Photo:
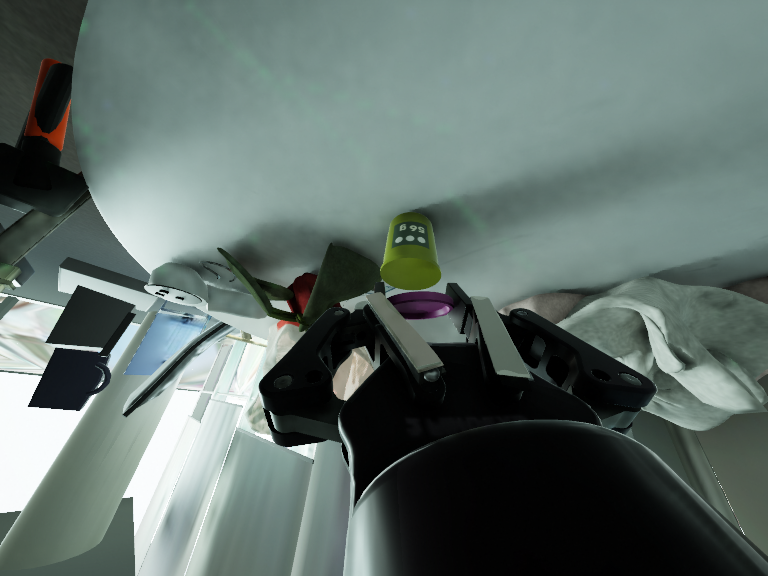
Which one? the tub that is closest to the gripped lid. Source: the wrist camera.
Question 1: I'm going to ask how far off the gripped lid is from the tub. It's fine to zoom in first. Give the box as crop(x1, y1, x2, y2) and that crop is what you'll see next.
crop(360, 230, 510, 380)
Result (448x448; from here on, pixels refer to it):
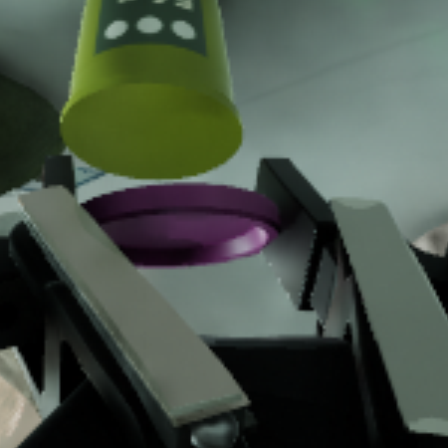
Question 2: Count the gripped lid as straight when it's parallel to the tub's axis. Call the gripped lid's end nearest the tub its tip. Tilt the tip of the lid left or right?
Right
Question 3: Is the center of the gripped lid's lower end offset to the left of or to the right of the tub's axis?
Right
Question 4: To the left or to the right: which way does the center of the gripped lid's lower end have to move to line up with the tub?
Left
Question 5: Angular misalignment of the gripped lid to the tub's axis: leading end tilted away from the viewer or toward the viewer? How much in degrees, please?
Toward, 7°
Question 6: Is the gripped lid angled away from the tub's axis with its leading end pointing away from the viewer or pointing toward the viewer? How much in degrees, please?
Toward, 7°
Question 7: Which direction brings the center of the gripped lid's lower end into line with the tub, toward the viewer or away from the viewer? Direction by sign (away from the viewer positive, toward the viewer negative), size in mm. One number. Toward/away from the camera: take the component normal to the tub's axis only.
-0.9
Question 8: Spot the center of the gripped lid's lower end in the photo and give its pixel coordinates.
(171, 218)
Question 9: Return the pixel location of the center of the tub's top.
(150, 137)
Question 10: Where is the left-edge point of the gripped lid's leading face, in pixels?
(67, 222)
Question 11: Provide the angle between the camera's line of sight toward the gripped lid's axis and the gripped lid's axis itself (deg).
73°
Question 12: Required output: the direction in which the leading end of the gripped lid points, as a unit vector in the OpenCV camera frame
[0.00, -0.93, 0.37]
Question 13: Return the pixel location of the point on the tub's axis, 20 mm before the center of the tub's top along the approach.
(146, 207)
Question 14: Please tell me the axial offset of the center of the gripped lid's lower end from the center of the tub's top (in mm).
22.3 mm
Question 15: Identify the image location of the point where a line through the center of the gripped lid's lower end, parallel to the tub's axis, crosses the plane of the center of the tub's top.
(174, 140)
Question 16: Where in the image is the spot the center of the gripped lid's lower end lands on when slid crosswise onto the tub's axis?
(145, 215)
